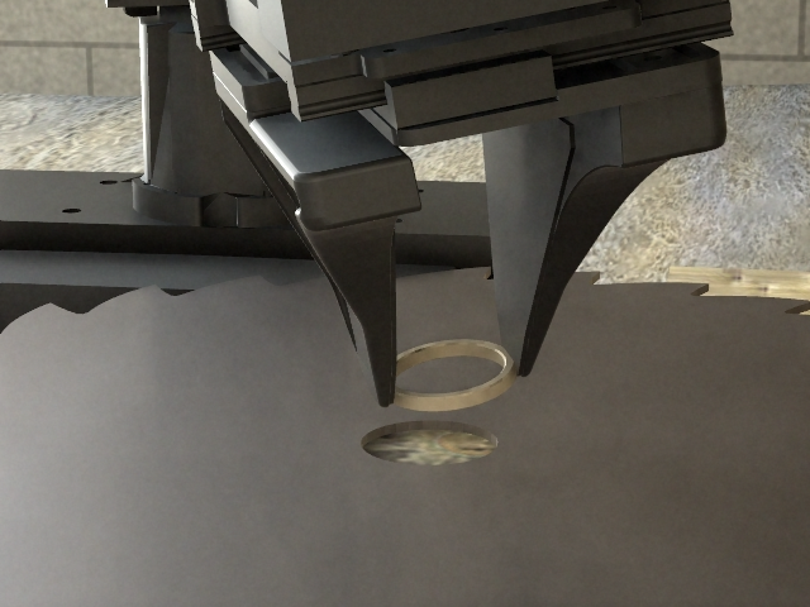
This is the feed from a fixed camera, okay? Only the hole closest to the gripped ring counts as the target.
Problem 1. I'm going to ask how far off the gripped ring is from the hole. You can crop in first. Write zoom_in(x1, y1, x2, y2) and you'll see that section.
zoom_in(270, 260, 580, 570)
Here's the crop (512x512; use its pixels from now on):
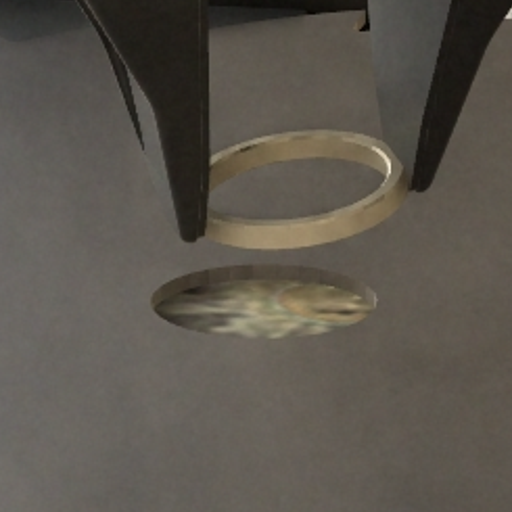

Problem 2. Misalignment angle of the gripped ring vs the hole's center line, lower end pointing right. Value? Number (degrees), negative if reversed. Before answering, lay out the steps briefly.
Lower end at [296, 199]
10 mm back along its center line: [287, 132]
If it were straight, that would be at [296, 128]
The difference has a component of 8.7 px left
At about 7.46 px/mm, that's 8.7 / 7.46 = 1.2 mm
Its upper end leans asin(1.2 / 10) = 7° that way, so its lower end points right
=> +7

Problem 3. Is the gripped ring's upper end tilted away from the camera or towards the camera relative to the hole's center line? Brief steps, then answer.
Lower end at [296, 199]
10 mm back along its center line: [287, 132]
If it were straight, that would be at [296, 128]
The difference has a component of 2.8 px towards the camera
At about 2.13 px/mm, that's 2.8 / 2.13 = 1.3 mm
Its upper end leans asin(1.3 / 10) = 7° that way, so its lower end points away from the camera
=> Towards

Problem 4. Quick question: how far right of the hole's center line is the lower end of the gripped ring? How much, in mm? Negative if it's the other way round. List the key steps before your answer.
Lower end at [296, 199], hole at [263, 300]
Gap along the axis ≈ 12.8 mm
Pushed straight in, it lands at [296, 289]
Its miss has a component of 33.3 px right
Scale that way ≈ 7.39 px/mm
Offset = 33.3 / 7.39 = 4.5 mm
=> +4.5

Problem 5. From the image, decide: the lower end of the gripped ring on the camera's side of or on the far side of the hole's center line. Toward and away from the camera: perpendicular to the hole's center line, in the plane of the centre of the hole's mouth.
Far side

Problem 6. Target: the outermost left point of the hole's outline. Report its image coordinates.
[149, 300]

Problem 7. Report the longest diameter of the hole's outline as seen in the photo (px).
226

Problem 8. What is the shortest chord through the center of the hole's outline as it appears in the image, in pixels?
73

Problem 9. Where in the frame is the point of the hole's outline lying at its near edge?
[263, 338]
